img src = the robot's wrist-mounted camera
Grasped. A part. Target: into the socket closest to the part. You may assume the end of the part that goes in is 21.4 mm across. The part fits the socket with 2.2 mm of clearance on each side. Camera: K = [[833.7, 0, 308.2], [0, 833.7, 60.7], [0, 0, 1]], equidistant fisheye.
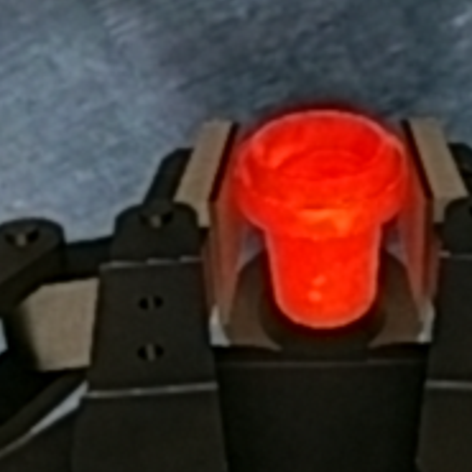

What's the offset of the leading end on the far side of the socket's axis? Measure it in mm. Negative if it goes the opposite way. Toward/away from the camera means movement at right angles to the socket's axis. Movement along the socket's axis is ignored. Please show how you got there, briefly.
Leading end at (325, 299), socket at (322, 307)
Gap along the axis ≈ 2.1 mm
Pushed straight in, it lands at (325, 305)
Its miss has a component of 1.6 px farther from the camera
Scale that way ≈ 3.92 px/mm
Offset = 1.6 / 3.92 = 0.4 mm
Answer: 0.4
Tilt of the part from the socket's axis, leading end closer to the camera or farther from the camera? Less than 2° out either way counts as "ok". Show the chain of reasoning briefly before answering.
Leading end at (325, 299)
30 mm back along its center line: (320, 170)
If it were straight, that would be at (321, 190)
The difference has a component of 22.8 px farther from the camera
At about 3.92 px/mm, that's 22.8 / 3.92 = 5.8 mm
Its back end leans asin(5.8 / 30) = 11° that way, so its leading end points closer to the camera
Answer: closer
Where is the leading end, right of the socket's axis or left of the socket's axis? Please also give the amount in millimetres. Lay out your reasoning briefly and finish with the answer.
Leading end at (325, 299), socket at (322, 307)
Gap along the axis ≈ 2.1 mm
Pushed straight in, it lands at (325, 305)
Its miss has a component of 2.9 px right
Scale that way ≈ 5.04 px/mm
Offset = 2.9 / 5.04 = 0.6 mm
Answer: right, 0.6 mm
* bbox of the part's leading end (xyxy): [277, 269, 372, 330]
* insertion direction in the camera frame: [0.03, 0.82, 0.58]
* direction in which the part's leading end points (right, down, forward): [0.04, 0.91, 0.41]
